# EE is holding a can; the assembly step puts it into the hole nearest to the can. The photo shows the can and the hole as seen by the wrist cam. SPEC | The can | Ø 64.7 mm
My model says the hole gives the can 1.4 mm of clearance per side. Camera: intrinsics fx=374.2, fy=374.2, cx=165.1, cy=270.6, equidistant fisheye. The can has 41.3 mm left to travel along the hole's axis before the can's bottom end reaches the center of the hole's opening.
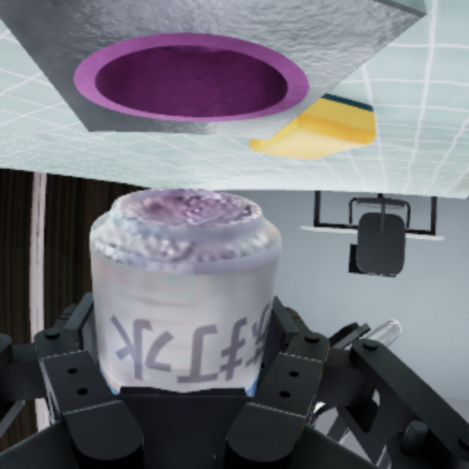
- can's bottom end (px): [187, 203]
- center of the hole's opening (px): [191, 89]
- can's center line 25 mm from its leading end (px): [184, 272]
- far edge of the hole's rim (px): [190, 117]
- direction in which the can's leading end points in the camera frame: [0.02, -0.91, -0.42]
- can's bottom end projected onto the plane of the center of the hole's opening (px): [191, 85]

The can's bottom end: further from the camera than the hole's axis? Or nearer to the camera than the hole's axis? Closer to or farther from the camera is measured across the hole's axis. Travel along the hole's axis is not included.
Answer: nearer

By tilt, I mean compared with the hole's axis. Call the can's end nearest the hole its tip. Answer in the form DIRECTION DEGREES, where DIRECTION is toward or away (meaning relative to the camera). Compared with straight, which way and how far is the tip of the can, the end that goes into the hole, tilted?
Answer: toward 18.5

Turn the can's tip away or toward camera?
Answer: away

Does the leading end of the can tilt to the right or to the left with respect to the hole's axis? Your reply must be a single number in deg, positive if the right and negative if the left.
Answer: 0.2
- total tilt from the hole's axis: 18.5 deg
